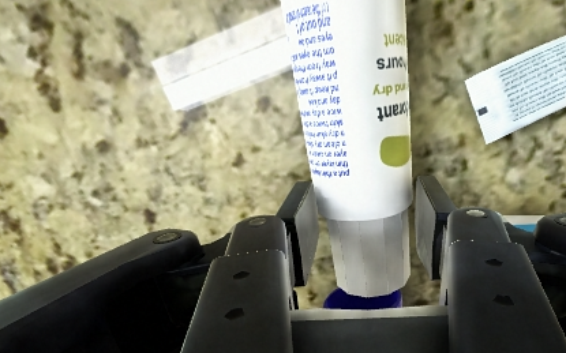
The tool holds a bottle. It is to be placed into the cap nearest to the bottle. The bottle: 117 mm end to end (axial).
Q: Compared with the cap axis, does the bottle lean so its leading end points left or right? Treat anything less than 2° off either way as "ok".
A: ok
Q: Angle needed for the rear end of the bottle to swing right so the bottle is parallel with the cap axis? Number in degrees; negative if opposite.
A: -0.2
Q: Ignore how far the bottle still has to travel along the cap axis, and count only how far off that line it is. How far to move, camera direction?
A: 6.7 mm away from the camera.
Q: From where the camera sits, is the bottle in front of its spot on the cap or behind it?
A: in front
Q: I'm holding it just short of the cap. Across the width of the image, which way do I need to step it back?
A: To the left.
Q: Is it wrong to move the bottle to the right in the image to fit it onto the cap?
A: Yes
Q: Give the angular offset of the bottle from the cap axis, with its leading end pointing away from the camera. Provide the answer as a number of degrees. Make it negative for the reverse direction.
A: 8.9
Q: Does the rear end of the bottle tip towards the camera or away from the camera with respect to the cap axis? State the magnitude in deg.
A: 8.9° towards
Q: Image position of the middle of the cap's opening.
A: (362, 297)
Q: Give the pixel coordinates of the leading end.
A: (372, 274)
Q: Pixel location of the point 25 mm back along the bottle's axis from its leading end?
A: (367, 222)
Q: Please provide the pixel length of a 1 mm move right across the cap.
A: 2.1
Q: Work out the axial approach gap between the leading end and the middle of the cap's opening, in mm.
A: 14.1
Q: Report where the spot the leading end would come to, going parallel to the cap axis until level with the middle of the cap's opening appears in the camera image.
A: (375, 303)
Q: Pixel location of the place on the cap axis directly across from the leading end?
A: (358, 270)
